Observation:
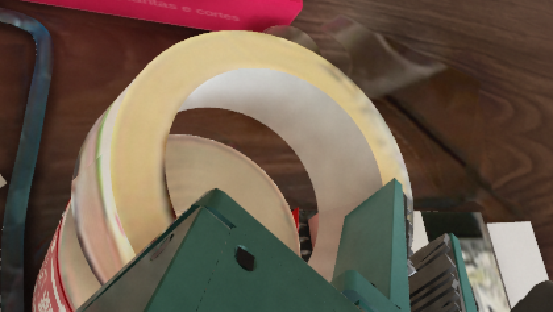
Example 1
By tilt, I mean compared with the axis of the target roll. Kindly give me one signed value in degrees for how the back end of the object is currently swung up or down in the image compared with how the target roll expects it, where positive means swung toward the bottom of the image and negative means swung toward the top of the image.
+3°
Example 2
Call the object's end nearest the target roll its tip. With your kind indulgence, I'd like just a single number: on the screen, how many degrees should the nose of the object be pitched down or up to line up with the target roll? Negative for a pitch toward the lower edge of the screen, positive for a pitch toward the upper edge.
-3°
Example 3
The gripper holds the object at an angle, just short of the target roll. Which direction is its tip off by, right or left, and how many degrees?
Left, 9 degrees
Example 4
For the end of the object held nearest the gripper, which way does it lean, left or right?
right
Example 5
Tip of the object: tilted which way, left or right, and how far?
9° to the left
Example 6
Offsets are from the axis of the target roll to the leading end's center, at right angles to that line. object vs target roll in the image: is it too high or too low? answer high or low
high
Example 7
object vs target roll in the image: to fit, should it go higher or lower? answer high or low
low
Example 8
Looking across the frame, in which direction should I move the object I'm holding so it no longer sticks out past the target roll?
To the left.
